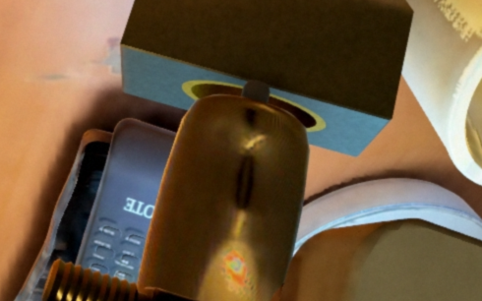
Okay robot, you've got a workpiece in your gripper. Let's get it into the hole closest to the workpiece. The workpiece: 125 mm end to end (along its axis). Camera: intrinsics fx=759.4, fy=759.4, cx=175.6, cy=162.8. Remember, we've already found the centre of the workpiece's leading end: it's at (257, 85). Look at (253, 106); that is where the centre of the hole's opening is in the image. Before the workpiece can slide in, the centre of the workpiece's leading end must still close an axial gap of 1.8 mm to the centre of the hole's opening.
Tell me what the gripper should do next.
Move the workpiece 18.9 mm further from the camera. Then guide it straight in.
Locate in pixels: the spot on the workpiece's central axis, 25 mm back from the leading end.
(237, 169)
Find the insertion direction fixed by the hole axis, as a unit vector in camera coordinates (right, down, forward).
[0.27, -0.92, 0.30]
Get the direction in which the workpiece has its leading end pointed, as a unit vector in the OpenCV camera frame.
[0.24, -0.92, 0.31]
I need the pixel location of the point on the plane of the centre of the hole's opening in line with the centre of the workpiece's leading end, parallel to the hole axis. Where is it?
(259, 79)
